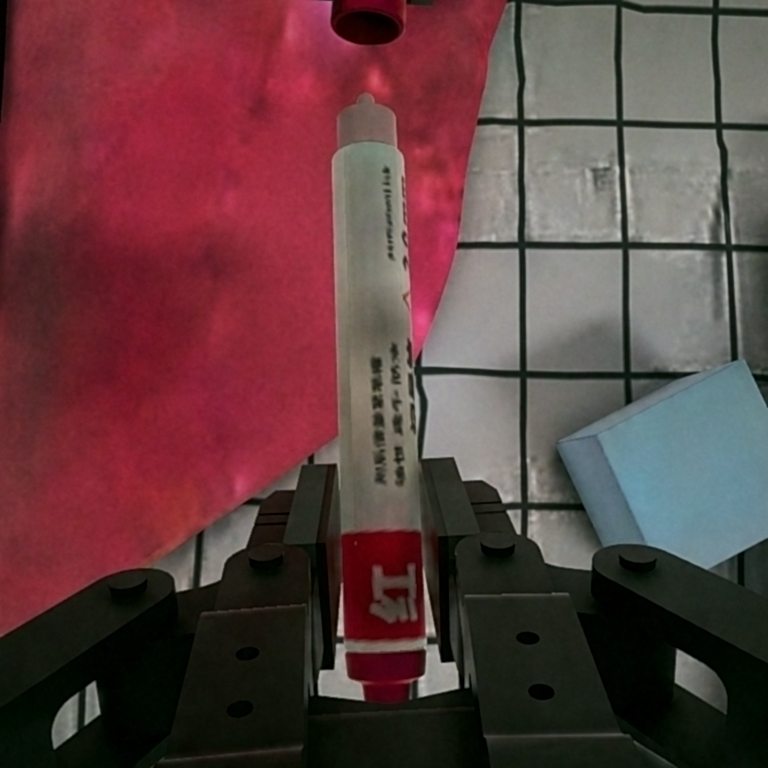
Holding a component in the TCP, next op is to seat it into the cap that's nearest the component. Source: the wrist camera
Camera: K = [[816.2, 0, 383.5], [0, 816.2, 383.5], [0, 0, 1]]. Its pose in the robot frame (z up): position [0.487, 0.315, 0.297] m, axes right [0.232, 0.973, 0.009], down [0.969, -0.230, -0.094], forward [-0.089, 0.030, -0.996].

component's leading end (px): (365, 94)
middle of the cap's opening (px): (367, 28)
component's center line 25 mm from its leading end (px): (369, 201)
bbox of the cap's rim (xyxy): [336, 11, 399, 44]
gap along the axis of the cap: 16 mm
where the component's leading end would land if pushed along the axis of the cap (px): (369, 22)

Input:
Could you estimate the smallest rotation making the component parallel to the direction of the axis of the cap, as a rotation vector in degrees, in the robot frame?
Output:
[2, 8, -5]

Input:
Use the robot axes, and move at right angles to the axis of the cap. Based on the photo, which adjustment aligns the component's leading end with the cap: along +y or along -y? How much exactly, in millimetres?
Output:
0 mm

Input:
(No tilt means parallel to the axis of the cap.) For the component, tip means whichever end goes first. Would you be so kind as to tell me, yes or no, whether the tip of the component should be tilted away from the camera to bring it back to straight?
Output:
No

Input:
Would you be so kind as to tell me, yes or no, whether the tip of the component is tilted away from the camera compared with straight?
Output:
Yes

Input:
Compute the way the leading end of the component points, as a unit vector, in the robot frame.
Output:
[-0.97, 0.19, -0.14]

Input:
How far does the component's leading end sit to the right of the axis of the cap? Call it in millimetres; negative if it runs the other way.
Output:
0

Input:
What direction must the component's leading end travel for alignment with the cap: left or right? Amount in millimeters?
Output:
0 mm

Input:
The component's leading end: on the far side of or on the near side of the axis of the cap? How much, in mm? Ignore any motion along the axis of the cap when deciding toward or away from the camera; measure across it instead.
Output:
2 mm to the near side

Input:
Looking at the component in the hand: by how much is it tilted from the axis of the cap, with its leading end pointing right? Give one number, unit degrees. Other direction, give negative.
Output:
-4.6

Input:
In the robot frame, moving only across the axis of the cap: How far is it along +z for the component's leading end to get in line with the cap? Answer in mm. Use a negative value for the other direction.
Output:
-2
